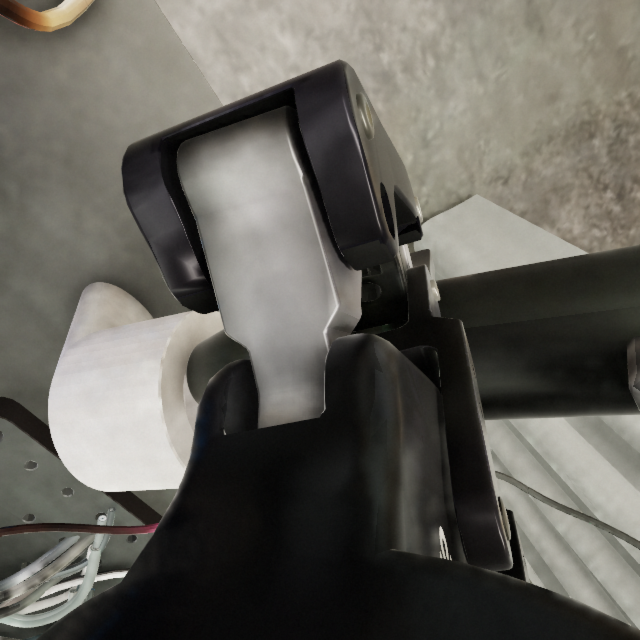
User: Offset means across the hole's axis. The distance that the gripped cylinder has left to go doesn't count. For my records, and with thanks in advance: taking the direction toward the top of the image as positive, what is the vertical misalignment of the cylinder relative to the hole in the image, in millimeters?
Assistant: +7.5 mm
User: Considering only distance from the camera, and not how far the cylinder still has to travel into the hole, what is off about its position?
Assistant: It is too close to the camera
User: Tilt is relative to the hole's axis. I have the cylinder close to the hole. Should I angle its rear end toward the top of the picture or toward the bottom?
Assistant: Top
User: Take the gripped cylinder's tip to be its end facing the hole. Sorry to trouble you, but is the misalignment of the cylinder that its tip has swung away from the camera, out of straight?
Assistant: Yes
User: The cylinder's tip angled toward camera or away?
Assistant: away
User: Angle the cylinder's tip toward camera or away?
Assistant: toward
